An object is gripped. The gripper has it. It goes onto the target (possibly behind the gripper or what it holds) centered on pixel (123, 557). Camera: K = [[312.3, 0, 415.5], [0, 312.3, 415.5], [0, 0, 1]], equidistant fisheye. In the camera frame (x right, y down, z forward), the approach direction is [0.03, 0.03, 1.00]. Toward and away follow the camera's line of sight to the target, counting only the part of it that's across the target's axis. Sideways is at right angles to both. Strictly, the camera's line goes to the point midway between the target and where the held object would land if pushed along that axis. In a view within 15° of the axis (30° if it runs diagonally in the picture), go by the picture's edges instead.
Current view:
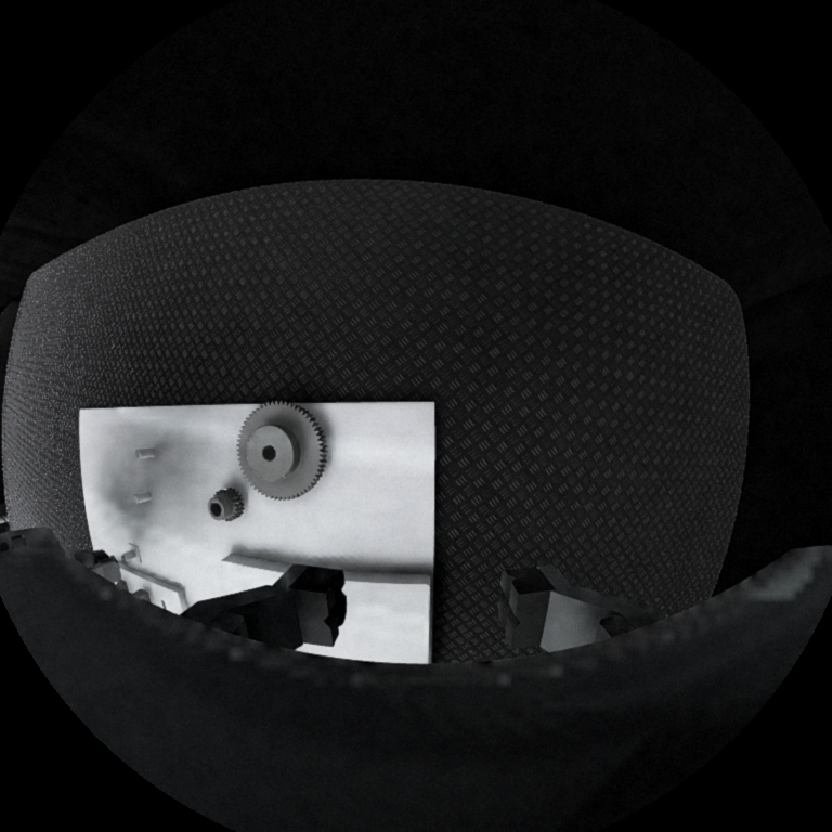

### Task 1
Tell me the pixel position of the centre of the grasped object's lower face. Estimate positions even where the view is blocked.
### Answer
(116, 562)
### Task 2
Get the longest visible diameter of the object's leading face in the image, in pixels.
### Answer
16 px
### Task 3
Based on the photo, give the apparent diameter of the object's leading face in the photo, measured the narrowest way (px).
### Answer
3 px
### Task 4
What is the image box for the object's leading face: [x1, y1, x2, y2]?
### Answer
[112, 554, 120, 569]
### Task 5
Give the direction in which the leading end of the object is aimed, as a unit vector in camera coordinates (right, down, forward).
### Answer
[0.26, -0.11, 0.96]
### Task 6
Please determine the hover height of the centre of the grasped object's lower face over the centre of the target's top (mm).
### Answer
11 mm
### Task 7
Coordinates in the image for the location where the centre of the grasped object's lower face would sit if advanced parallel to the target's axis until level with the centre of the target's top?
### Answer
(124, 558)
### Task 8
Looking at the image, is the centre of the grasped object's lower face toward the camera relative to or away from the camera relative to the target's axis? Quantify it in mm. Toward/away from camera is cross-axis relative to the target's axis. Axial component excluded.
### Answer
Hard to tell from this view: probably between 7 mm toward and 4 mm away. A closer look or another angle would help.
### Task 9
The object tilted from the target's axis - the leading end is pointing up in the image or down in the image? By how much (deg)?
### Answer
up, 1.4°
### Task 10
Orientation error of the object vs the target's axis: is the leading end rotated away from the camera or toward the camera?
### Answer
toward
